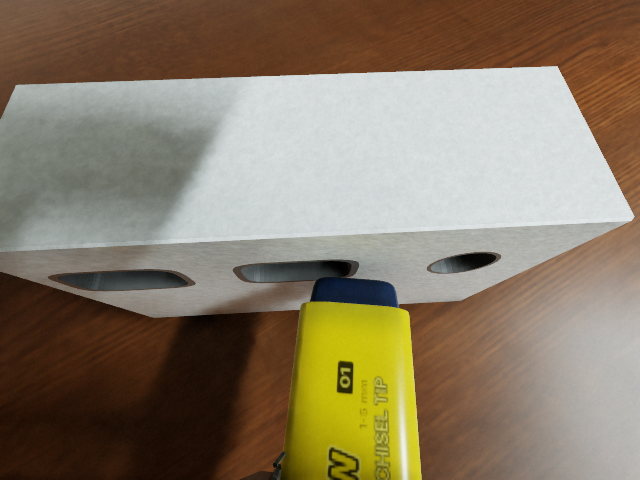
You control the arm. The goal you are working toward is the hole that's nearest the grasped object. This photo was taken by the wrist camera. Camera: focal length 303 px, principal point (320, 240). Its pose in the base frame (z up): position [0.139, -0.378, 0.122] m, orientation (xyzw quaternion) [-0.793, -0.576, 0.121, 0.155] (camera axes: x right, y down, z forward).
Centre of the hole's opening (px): (297, 272)
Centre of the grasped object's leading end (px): (353, 284)
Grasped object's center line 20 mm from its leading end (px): (351, 374)
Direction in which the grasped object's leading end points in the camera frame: [0.08, -0.85, 0.52]
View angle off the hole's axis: 73°
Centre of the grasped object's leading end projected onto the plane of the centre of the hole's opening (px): (352, 270)
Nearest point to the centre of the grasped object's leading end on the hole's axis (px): (297, 286)

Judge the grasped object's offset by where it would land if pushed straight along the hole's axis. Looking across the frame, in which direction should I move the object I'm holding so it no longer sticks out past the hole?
To the left.

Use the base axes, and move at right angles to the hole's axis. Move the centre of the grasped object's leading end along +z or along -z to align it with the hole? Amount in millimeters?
1 mm +z

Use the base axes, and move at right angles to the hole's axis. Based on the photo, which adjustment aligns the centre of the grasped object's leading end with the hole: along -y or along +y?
-y

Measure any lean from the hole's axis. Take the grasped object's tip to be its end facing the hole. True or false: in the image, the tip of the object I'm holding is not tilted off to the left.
True

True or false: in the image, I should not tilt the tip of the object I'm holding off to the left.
False

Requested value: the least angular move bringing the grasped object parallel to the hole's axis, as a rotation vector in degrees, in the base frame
[2, 9, 8]

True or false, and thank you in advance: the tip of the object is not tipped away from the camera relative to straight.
False

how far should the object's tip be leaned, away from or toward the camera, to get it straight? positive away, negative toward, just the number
-9°
